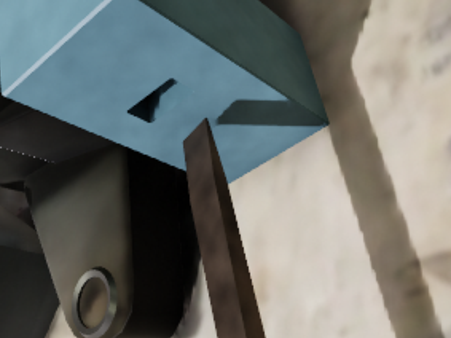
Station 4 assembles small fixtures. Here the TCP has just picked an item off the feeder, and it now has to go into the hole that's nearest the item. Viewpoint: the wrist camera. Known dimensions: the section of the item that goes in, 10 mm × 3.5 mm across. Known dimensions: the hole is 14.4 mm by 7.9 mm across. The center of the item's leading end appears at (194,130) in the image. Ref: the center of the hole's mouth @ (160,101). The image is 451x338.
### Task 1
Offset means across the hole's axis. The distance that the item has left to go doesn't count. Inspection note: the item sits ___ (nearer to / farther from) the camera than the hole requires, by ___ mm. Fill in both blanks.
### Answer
Farther from, 6 mm

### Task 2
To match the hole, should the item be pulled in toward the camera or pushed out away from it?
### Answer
Pulled in

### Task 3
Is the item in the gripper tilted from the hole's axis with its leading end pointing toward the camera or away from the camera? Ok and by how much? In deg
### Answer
toward, 1°

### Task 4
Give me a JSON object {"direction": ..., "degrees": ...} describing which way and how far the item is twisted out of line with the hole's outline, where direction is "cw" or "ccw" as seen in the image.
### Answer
{"direction": "ccw", "degrees": 16}

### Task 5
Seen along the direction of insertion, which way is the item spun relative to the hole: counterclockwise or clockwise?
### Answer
It's spun counterclockwise.

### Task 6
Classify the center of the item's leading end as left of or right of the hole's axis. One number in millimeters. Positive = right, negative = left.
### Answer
6
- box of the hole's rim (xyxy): [125, 77, 195, 123]
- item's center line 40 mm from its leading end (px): (231,293)
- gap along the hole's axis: 5 mm
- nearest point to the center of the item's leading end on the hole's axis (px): (164,121)
